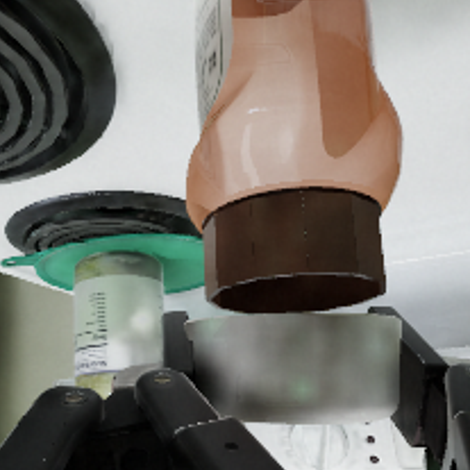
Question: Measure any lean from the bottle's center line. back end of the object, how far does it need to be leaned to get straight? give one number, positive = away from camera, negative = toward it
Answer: -7°
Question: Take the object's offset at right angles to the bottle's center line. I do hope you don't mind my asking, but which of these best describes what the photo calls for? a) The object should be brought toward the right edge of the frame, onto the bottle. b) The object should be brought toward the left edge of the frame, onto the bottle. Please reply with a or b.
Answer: a
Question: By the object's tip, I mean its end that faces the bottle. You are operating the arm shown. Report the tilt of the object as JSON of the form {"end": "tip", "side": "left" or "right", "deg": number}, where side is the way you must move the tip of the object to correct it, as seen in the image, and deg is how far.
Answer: {"end": "tip", "side": "left", "deg": 2}
